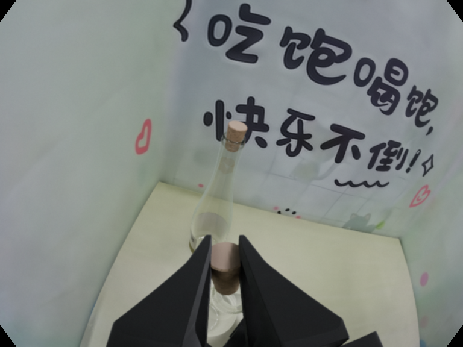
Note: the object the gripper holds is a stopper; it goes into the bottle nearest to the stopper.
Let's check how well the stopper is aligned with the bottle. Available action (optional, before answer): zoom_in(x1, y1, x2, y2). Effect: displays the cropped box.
zoom_in(170, 240, 270, 340)
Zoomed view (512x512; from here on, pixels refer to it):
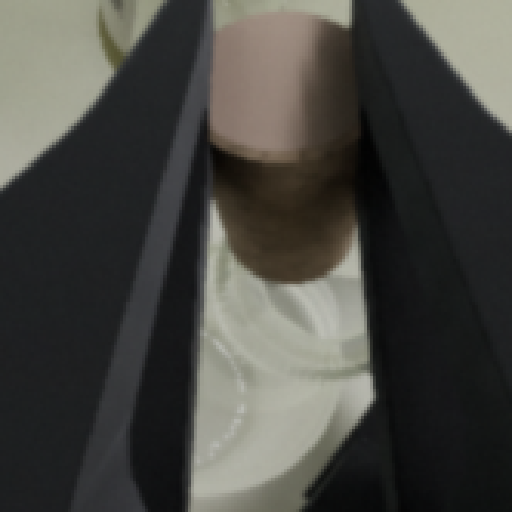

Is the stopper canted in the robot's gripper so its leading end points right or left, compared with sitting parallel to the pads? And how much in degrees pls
Right, 3°

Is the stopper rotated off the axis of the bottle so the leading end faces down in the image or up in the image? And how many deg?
Down, 19°

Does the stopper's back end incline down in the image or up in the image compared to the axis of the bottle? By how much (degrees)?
Up, 19°

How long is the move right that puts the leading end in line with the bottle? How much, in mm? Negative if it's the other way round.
8

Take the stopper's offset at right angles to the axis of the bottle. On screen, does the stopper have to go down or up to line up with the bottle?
Down

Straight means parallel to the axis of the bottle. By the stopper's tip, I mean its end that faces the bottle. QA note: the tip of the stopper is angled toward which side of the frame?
Right
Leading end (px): (291, 235)
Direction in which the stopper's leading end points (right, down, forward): [0.01, 0.91, 0.41]
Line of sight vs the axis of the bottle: 18°
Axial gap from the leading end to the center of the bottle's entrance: 6 mm
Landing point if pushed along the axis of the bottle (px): (281, 245)
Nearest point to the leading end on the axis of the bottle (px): (348, 260)
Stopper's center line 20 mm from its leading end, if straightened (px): (325, 197)
